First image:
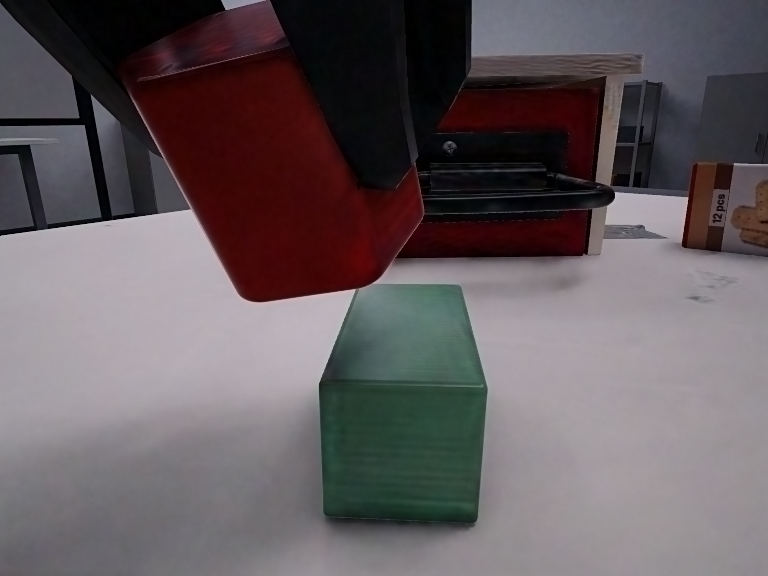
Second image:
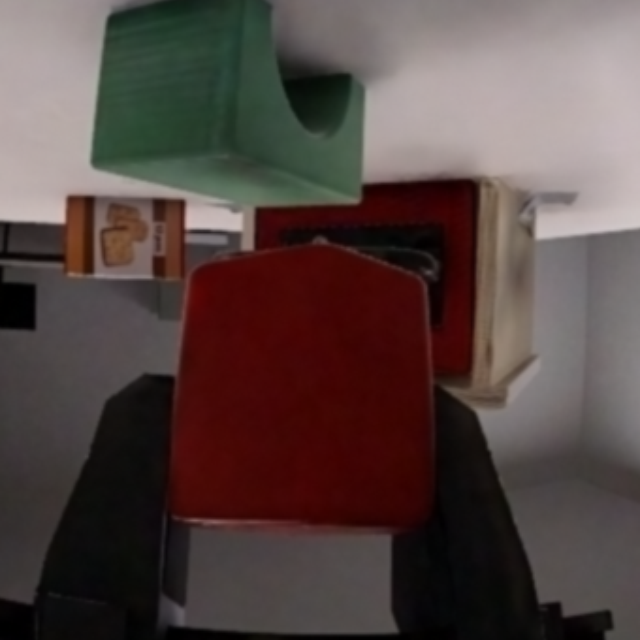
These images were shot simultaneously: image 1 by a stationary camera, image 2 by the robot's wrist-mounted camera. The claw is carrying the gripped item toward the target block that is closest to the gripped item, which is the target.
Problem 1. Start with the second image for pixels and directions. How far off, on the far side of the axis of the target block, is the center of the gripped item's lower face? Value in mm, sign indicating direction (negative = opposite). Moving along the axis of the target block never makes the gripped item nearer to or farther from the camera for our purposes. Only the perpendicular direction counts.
-14.5

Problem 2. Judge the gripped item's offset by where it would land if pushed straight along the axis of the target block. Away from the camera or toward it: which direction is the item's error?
Toward the camera.

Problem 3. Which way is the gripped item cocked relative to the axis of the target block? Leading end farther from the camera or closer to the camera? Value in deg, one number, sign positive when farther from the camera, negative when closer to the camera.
26
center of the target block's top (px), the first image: (406, 321)
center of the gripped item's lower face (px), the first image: (320, 238)
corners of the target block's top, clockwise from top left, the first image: (356, 282), (461, 282), (490, 385), (317, 382)
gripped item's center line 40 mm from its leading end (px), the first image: (246, 33)
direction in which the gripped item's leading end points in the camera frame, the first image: [0.21, 0.74, 0.64]
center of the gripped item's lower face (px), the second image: (305, 296)
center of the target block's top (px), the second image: (244, 188)
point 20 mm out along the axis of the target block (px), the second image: (241, 287)
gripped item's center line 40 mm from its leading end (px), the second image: (298, 525)
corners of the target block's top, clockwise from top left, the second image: (86, 169), (229, 156), (363, 204), (252, 208)
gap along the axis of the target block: 21.0 mm
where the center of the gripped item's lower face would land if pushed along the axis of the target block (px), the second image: (308, 179)
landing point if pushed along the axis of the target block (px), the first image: (325, 332)
